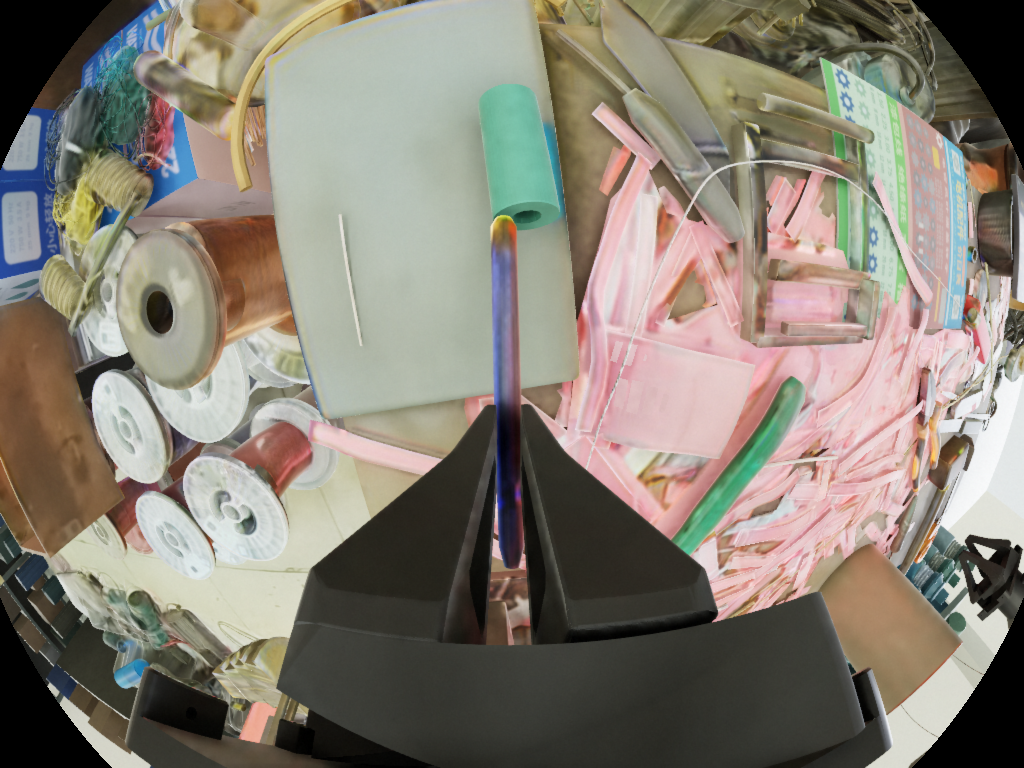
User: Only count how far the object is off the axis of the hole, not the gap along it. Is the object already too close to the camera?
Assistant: Yes
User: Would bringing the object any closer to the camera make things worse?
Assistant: Yes
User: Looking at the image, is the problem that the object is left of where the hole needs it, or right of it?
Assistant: It's left of it.
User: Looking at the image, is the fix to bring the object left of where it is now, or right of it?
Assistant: The fix is to bring it right.
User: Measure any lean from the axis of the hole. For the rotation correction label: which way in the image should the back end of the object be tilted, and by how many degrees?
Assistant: Right, 6°
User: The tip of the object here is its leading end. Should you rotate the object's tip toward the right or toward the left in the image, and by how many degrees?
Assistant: Toward the left, 6°
